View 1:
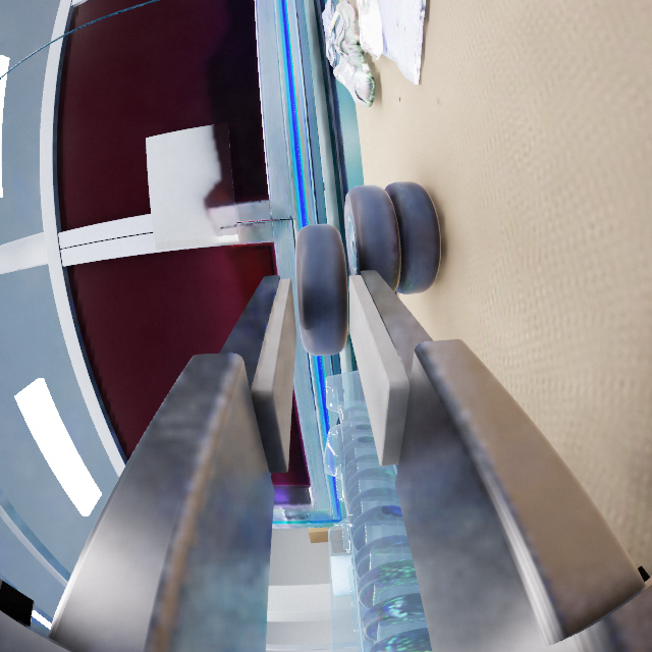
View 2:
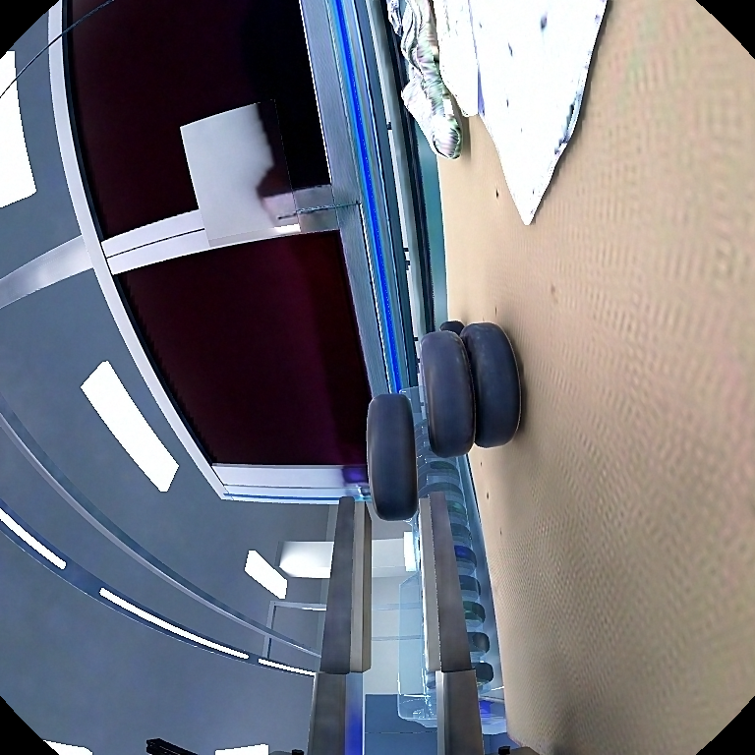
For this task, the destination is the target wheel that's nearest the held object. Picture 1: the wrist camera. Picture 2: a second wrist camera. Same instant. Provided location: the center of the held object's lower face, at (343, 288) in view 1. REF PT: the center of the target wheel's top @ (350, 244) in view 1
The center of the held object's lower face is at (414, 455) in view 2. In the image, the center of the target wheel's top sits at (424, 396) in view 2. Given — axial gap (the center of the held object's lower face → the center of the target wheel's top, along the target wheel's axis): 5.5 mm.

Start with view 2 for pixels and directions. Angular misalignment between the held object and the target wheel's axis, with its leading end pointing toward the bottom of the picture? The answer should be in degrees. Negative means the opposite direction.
2

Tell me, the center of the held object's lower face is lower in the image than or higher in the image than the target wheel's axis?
Lower

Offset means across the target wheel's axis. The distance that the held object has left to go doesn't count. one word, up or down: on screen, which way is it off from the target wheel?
down

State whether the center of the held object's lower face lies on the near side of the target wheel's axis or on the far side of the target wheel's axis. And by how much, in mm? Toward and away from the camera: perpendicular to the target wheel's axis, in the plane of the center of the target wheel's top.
Near side, 1 mm

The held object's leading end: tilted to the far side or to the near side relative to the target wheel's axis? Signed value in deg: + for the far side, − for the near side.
2
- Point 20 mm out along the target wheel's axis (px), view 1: (296, 249)
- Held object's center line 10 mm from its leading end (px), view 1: (313, 290)
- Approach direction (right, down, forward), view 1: [0.99, -0.11, 0.01]
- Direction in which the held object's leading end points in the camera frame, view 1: [1.00, -0.06, 0.03]
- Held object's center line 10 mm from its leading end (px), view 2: (385, 457)
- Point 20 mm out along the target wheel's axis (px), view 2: (367, 402)
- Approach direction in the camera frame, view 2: [0.99, -0.11, -0.10]
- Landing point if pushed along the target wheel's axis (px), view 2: (430, 454)
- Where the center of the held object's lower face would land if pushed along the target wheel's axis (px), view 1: (359, 287)

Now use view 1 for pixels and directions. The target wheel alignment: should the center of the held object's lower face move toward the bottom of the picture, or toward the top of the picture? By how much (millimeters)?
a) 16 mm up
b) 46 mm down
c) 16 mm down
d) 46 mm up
a

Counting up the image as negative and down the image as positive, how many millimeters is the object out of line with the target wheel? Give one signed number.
+16 mm

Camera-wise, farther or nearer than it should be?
Nearer

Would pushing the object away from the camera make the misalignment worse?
No

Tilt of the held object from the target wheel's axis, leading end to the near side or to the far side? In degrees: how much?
0 degrees
